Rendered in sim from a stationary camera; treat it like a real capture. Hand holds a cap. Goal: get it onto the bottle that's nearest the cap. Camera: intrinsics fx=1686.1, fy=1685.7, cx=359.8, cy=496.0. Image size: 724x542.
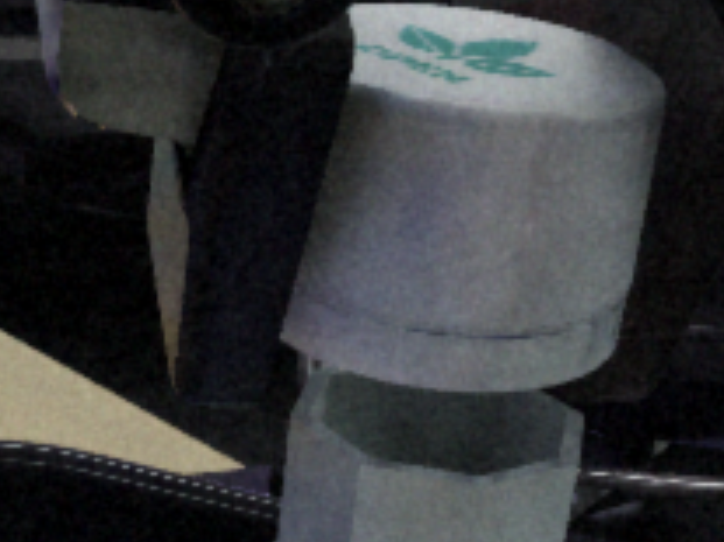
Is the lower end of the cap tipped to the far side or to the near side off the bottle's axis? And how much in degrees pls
far side, 2°
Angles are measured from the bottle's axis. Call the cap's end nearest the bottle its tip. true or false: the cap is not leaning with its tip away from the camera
false
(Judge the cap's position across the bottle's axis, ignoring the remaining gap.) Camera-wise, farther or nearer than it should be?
Farther
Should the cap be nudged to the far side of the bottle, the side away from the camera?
No
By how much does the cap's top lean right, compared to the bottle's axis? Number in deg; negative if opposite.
0
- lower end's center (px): [434, 312]
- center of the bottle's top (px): [440, 414]
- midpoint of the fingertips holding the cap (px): [393, 323]
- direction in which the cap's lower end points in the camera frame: [-0.11, 0.87, 0.49]
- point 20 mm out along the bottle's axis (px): [476, 172]
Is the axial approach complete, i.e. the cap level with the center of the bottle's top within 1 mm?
no
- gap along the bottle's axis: 7.7 mm
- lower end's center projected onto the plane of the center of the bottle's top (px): [421, 400]
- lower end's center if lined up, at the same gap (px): [453, 325]
